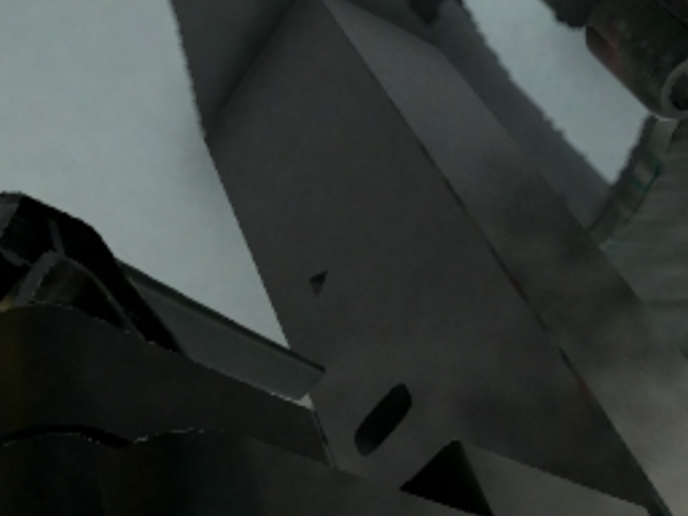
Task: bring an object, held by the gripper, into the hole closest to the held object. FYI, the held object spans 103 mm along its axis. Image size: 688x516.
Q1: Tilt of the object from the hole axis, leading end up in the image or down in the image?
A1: down

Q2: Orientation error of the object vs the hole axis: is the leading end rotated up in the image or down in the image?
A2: down

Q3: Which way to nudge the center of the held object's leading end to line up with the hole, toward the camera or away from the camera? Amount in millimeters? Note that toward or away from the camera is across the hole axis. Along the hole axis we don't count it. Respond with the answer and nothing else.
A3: toward, 3.3 mm

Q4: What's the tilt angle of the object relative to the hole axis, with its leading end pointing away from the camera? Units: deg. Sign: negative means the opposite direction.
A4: 1
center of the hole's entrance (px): (382, 420)
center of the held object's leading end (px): (310, 384)
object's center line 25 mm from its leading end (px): (174, 327)
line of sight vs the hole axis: 50 deg
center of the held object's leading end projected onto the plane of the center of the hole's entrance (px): (373, 401)
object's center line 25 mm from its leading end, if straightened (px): (166, 342)
